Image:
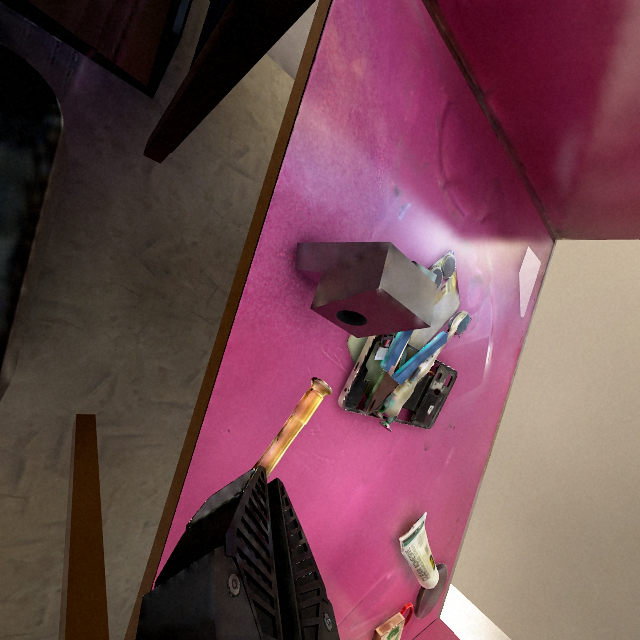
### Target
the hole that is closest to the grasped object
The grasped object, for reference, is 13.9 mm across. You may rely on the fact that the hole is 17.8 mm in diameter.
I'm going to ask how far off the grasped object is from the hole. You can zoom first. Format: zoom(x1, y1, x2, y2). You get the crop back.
zoom(220, 290, 440, 510)
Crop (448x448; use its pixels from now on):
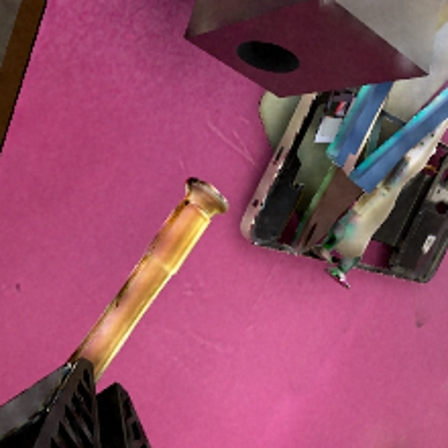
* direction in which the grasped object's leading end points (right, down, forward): [0.56, -0.70, 0.43]
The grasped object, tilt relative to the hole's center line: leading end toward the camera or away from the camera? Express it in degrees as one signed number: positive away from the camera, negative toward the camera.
6
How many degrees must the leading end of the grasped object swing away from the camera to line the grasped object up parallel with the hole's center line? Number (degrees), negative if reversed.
-6
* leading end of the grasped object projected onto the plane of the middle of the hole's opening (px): x=245, y=68
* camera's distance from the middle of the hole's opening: 16.4 cm
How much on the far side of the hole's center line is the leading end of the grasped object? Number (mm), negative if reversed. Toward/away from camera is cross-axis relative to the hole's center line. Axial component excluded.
11.1
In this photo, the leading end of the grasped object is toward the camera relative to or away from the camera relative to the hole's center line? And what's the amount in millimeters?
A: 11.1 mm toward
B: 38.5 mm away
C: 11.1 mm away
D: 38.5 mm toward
C
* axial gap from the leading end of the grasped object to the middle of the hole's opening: 36.4 mm
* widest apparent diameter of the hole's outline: 65 px
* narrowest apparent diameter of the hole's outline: 28 px
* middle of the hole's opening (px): x=267, y=57
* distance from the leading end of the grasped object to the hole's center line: 12.2 mm
